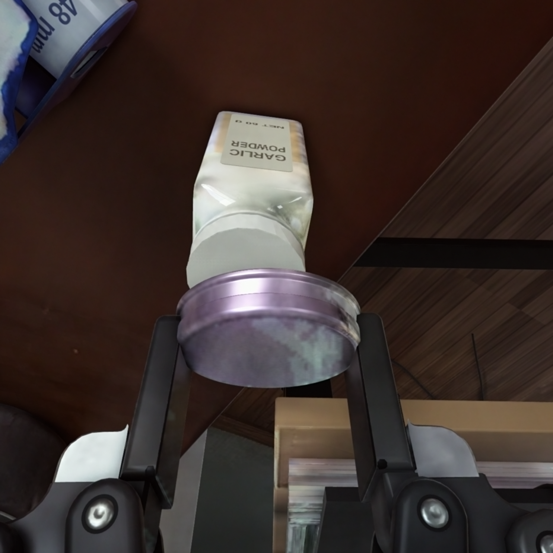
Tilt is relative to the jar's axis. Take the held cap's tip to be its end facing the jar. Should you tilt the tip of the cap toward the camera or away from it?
away
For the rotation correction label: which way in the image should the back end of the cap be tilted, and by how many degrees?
Left, 2°
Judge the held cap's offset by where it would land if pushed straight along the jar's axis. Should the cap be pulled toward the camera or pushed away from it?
pushed
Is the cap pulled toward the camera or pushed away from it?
pulled
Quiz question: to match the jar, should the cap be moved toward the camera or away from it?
Away from it
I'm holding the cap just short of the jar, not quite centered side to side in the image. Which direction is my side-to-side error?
Rightward.
